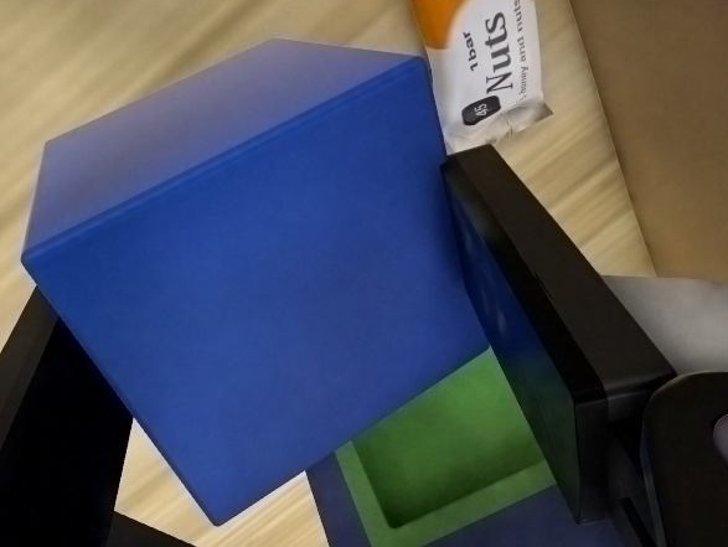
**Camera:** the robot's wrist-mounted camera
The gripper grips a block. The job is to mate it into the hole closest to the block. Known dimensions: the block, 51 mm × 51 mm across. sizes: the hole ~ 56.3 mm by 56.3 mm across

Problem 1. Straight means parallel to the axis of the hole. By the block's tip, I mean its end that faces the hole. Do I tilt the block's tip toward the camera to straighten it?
No.
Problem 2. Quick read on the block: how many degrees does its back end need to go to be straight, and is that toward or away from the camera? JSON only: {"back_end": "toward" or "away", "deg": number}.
{"back_end": "toward", "deg": 3}
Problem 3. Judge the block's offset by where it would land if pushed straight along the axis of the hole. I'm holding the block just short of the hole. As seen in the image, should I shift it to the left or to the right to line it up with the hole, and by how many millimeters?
To the right, 29.7 mm
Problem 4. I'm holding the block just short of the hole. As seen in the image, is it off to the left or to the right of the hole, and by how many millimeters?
To the left, 29.7 mm
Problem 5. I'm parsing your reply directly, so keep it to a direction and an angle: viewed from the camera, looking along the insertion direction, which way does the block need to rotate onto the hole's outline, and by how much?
clockwise 9°
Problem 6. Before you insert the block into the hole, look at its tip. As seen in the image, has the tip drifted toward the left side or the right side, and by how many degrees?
The right side, 4 degrees
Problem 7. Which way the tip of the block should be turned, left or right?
It should be turned to the left.
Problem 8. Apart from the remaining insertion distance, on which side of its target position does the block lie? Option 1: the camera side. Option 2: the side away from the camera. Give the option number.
1
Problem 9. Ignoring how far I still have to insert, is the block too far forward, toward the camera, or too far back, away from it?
It's too far forward.
